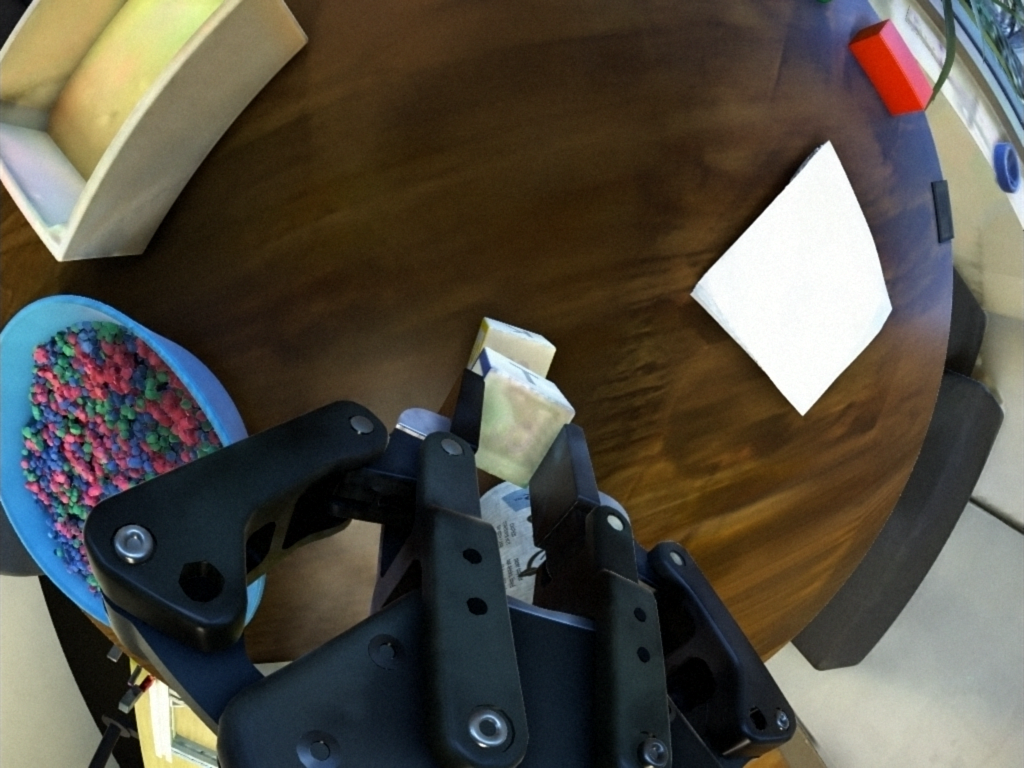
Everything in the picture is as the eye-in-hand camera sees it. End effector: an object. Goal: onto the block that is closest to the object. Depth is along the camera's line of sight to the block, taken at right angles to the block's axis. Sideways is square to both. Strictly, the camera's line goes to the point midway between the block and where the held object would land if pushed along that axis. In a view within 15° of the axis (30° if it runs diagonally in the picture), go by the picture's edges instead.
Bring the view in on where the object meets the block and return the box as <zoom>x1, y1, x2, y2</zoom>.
<zoom>380, 280, 610, 510</zoom>
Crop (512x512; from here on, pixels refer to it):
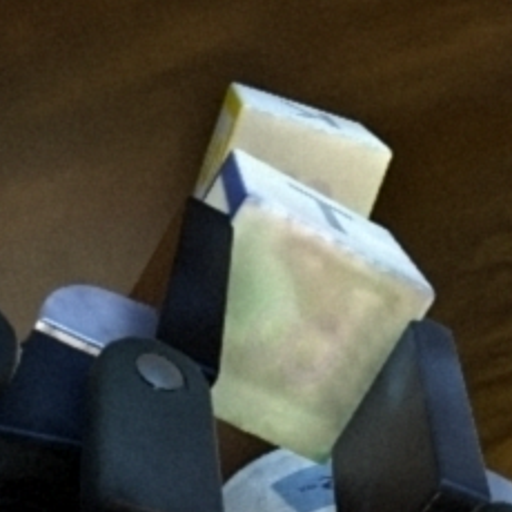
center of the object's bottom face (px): (266, 267)
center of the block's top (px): (293, 202)
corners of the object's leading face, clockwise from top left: (230, 143), (390, 231), (299, 381), (140, 303)
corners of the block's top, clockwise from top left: (242, 100), (395, 150), (340, 297), (190, 254)
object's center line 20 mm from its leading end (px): (280, 309)
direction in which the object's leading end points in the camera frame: [-0.13, -0.27, 0.95]
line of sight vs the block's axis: 16 degrees
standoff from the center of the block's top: 21.9 mm
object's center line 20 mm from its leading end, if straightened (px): (282, 310)
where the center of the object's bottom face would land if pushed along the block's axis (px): (252, 230)

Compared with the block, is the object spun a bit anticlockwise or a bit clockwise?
clockwise

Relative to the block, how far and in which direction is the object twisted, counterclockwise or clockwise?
It's twisted 11° clockwise.

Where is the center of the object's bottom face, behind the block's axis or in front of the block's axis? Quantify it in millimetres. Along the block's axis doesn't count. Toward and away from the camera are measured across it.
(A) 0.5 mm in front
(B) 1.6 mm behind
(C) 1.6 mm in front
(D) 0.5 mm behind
B

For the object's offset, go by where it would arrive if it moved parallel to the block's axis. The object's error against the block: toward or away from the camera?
Away

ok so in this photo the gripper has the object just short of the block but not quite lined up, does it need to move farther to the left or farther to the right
farther to the right

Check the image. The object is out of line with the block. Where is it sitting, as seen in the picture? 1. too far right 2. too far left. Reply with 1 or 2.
2

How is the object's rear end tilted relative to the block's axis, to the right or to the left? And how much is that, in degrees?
0 degrees
